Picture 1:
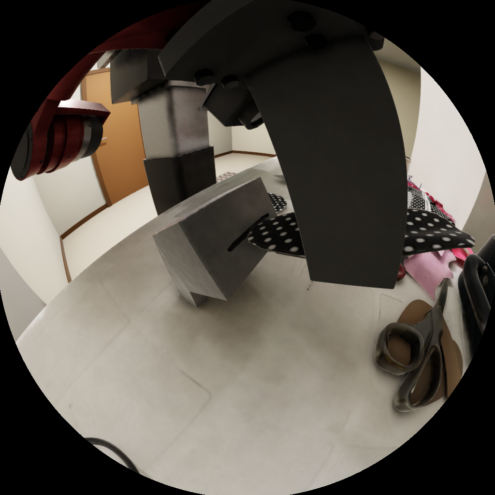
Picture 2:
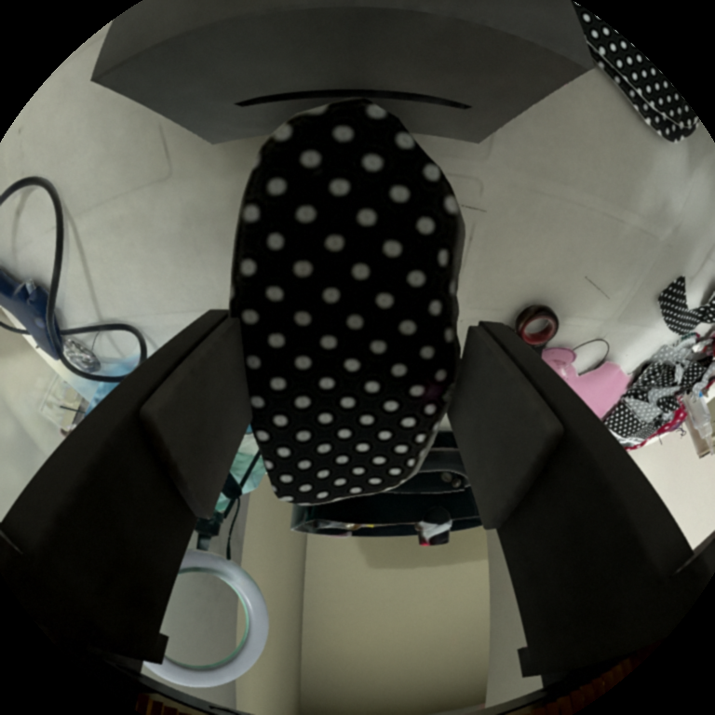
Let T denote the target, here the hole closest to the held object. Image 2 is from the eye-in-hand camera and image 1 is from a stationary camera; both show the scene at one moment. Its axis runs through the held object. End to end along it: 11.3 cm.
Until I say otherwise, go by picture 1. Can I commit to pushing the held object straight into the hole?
Not yet. Tilt the held object's tail end 6 degrees toward the top of the picture, pivoting on its leading end. Then push it straight in.
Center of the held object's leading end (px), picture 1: [252, 229]
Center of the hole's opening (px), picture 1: [251, 229]
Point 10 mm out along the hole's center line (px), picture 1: [264, 226]
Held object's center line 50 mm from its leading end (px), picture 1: [338, 225]
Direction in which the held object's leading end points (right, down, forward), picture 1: [-0.77, -0.02, 0.63]
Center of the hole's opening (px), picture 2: [353, 93]
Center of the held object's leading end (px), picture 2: [352, 98]
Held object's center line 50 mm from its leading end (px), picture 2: [346, 335]
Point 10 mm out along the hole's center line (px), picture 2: [352, 136]
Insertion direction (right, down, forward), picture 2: [0.02, -0.93, -0.37]
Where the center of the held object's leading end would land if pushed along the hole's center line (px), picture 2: [352, 93]
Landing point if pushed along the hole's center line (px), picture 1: [251, 229]
